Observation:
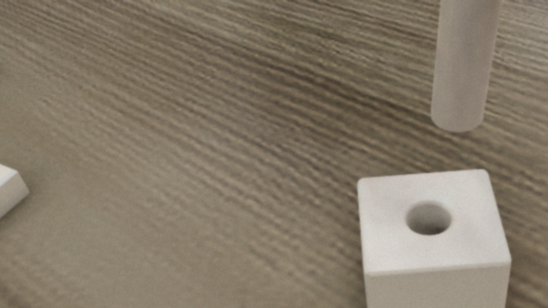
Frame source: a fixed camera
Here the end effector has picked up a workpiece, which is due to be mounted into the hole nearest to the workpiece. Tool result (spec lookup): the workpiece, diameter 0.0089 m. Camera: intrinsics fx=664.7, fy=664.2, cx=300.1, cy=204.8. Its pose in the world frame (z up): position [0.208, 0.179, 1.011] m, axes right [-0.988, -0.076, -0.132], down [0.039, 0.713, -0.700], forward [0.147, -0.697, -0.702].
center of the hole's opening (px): (428, 216)
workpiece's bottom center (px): (456, 116)
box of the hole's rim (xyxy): [404, 199, 452, 233]
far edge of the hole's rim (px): (429, 199)
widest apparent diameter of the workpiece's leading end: 52 px
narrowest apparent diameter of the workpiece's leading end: 33 px
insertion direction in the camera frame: [0.13, 0.70, 0.70]
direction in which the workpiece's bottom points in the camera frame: [0.07, 0.68, 0.73]
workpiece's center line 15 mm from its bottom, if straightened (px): (459, 41)
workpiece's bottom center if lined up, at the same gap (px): (429, 91)
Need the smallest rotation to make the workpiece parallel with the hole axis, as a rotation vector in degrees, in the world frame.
[2, 3, 0]
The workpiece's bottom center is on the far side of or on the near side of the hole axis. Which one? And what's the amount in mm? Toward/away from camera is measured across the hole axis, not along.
7.5 mm to the near side
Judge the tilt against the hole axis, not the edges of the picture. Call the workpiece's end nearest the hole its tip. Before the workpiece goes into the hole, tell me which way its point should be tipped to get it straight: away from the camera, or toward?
Toward
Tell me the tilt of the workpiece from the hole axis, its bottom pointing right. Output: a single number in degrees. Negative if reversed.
-4
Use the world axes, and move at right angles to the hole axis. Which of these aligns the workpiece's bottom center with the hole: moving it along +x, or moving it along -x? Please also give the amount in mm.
4.2 mm +x
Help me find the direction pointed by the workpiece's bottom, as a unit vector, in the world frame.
[0.06, -0.04, -1.00]
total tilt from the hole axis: 4°
